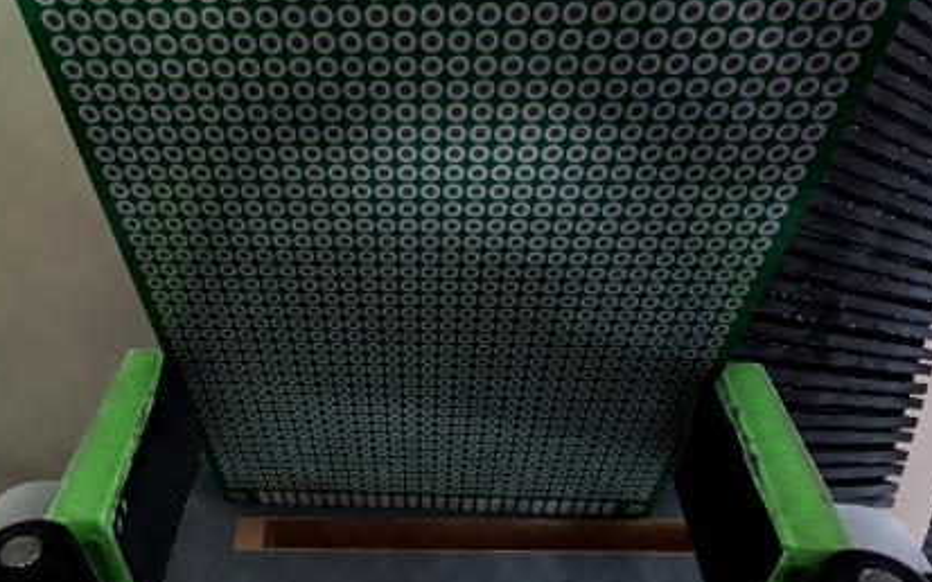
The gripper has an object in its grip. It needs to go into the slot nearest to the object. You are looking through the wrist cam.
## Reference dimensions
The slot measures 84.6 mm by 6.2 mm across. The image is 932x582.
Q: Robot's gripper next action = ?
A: Shift the object 10 mm to the right and 4 mm nearer to the camera. Then push it straight in.

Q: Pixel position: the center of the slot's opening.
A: [487, 535]

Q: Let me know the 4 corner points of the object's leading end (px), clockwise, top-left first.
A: [227, 496], [648, 509], [649, 517], [225, 503]

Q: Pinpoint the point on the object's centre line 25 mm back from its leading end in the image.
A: [435, 435]

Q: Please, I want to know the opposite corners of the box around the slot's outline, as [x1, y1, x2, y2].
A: [262, 519, 723, 552]

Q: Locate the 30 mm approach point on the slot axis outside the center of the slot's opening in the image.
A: [497, 450]

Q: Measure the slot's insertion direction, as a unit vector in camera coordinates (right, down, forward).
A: [0.07, 0.54, 0.84]

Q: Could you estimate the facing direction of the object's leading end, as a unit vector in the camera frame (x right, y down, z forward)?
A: [0.05, 0.54, 0.84]

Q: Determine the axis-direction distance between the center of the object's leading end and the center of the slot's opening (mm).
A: 1

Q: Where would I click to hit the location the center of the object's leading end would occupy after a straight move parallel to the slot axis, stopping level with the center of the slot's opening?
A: [433, 510]
